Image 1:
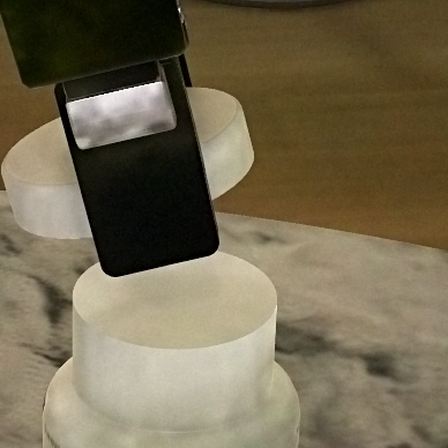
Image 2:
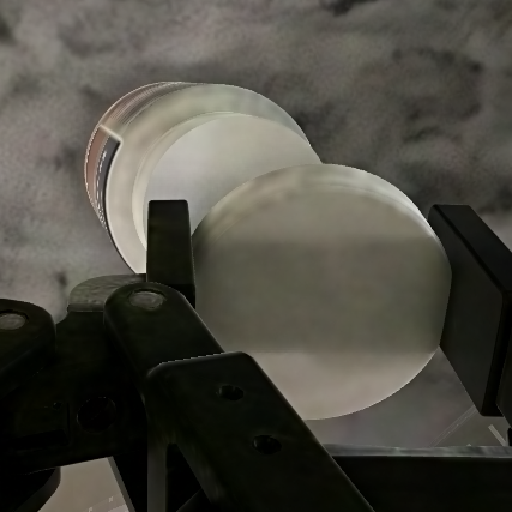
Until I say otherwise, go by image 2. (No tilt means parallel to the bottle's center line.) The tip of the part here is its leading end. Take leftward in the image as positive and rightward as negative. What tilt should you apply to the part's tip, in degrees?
7°

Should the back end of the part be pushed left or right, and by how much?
Right, 7°

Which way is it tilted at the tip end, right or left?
right

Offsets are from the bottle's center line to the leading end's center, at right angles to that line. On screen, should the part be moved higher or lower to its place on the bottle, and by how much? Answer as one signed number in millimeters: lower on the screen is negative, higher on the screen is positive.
+8.5 mm

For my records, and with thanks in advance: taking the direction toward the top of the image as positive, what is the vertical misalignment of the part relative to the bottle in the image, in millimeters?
-8.5 mm

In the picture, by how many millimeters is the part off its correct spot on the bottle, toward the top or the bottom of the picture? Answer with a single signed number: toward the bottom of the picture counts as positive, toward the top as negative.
+8.5 mm

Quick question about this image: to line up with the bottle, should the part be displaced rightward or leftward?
It should be displaced leftward.

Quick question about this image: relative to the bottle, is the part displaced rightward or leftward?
It's displaced rightward.

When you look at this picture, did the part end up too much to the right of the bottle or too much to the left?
right

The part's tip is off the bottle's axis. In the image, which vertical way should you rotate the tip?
Down
